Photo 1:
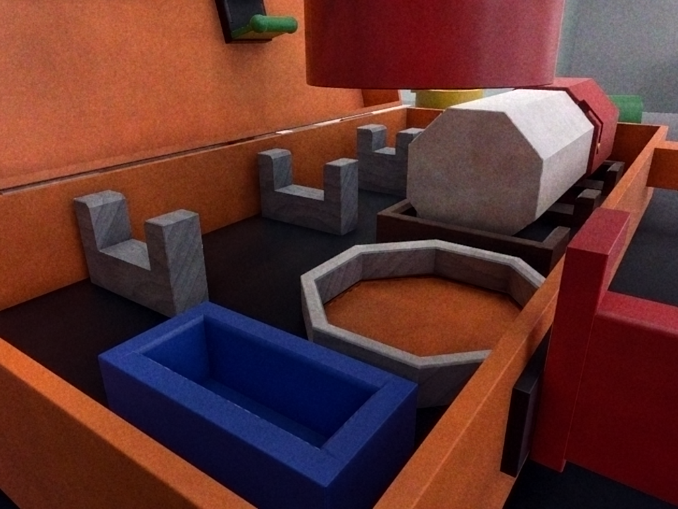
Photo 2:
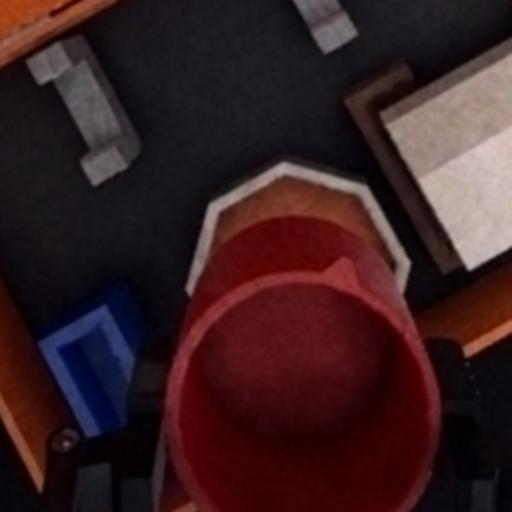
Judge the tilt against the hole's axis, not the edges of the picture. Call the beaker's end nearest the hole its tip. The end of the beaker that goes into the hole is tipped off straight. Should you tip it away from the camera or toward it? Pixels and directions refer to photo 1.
away
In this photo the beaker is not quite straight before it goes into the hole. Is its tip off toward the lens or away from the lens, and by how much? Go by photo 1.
Toward the lens, 2°
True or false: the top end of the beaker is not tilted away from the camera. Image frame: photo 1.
False
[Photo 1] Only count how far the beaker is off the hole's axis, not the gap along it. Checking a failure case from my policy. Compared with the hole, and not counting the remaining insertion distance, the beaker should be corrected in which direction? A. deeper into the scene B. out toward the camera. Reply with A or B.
B
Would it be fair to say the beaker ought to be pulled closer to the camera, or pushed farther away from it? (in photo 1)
pulled
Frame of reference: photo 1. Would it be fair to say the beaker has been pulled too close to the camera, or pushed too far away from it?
pushed
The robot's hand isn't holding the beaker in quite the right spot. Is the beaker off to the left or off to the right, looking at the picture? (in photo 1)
It's off to the left.
